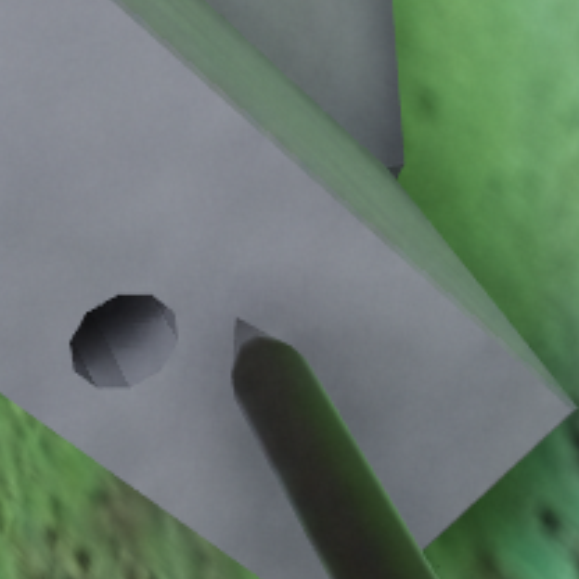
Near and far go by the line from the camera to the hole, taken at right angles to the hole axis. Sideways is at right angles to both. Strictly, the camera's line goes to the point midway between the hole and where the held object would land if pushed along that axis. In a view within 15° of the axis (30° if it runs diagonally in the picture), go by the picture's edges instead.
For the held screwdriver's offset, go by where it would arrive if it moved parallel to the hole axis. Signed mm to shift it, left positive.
8 mm
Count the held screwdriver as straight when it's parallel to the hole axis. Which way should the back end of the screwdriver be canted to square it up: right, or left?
It should be canted right.
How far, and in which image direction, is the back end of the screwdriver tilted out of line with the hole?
2° to the left
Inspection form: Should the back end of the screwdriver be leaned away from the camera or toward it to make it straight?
The back end should be leaned 7° away from the camera.
